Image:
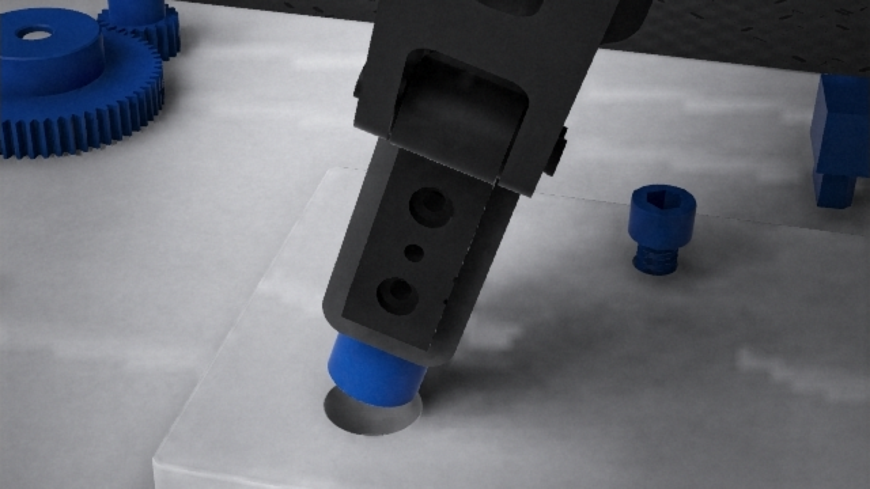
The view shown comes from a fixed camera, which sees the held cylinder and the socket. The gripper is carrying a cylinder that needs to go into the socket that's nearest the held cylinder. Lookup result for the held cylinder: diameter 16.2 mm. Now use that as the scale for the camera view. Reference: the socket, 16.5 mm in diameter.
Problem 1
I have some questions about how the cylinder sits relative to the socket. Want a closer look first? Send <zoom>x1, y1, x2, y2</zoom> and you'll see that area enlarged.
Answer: <zoom>260, 289, 460, 489</zoom>
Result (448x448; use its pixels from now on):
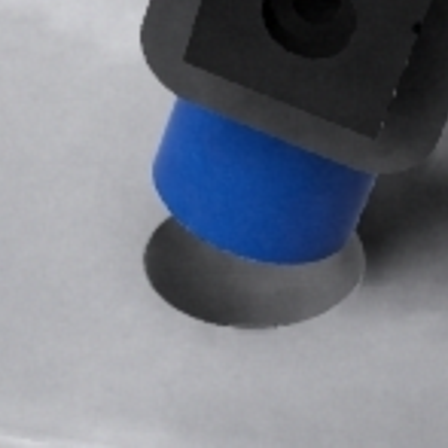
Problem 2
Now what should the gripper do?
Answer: Swing the cylinder's back end 17 degrees left, pivoting on its lower end. Shift the cylinder 0.7 mm away from the camera. Then push it straight in.
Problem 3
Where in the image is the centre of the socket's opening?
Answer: (254, 256)
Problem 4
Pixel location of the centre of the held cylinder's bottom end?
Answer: (253, 197)
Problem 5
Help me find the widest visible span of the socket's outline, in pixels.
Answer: 217
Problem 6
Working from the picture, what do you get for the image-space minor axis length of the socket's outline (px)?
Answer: 135
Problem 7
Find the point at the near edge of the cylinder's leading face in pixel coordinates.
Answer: (252, 265)
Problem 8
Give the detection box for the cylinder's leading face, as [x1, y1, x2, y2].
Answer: [151, 129, 353, 269]
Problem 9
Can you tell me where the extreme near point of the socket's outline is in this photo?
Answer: (254, 326)
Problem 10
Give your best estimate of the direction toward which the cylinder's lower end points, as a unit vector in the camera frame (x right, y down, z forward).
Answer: [-0.31, 0.81, 0.50]
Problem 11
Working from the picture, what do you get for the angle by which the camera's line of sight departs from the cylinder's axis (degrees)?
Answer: 54
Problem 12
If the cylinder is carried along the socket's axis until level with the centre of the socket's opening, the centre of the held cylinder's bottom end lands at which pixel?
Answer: (252, 261)
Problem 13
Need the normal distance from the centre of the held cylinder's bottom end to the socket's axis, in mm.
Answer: 0.7
